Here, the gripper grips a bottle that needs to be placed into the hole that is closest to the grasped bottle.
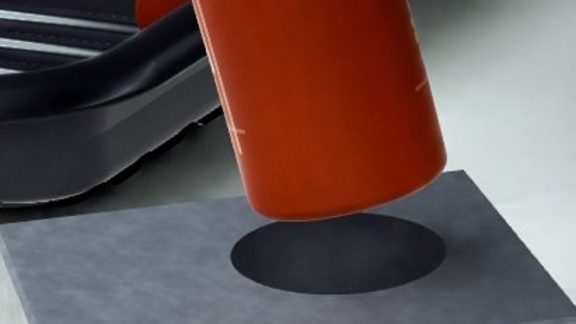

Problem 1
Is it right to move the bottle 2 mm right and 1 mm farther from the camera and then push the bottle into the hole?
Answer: Not yet. That move goes the wrong way. Swing the bottle's back end 13° right and 5° closer to the camera, pivoting on its leading end. Move the bottle 2 mm left and 1 mm farther from the camera. Then slide it straight in.

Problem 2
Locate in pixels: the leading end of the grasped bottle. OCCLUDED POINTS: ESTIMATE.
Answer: (352, 192)

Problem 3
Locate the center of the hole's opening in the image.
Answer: (338, 252)

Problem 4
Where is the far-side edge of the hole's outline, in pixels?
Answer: (337, 212)

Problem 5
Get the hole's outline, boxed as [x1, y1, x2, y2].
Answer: [230, 212, 446, 294]

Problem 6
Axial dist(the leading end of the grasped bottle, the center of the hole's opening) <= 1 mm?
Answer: No

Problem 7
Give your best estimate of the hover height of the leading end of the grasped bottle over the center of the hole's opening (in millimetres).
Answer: 9

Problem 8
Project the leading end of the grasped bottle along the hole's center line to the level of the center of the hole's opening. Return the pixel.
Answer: (354, 253)

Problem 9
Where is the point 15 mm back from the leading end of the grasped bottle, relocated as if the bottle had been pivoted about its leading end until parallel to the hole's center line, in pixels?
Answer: (349, 89)
